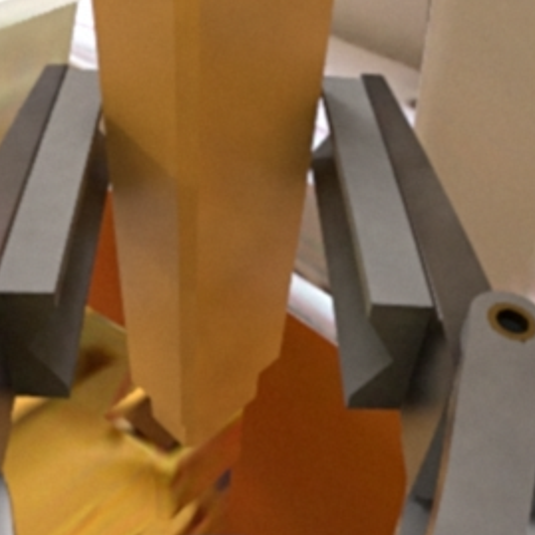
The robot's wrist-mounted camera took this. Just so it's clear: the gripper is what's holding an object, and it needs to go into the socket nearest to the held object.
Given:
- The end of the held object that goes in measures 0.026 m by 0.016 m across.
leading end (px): x=204, y=402
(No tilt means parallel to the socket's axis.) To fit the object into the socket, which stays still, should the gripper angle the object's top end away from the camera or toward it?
Angle the top end 13.3 degrees away from the camera.
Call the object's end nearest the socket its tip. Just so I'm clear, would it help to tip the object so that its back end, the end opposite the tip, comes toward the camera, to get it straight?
No
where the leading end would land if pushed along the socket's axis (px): x=204, y=425
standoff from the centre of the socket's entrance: 9.2 mm
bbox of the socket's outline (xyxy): [118, 365, 227, 447]
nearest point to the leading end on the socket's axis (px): x=173, y=381
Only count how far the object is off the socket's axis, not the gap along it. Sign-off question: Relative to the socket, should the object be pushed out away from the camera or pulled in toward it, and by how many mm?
Out away from the camera, 7.9 mm
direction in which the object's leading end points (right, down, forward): [0.03, 0.52, 0.85]
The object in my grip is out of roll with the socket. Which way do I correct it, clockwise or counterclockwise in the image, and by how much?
Counterclockwise, by 5.0°.
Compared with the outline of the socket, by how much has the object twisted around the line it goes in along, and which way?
Clockwise, 5.0°.
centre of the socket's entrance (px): x=173, y=404
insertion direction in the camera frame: [0.03, 0.70, 0.71]
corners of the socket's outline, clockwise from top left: x=118, y=415, x=183, y=365, x=227, y=393, x=163, y=447
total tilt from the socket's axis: 13.3°
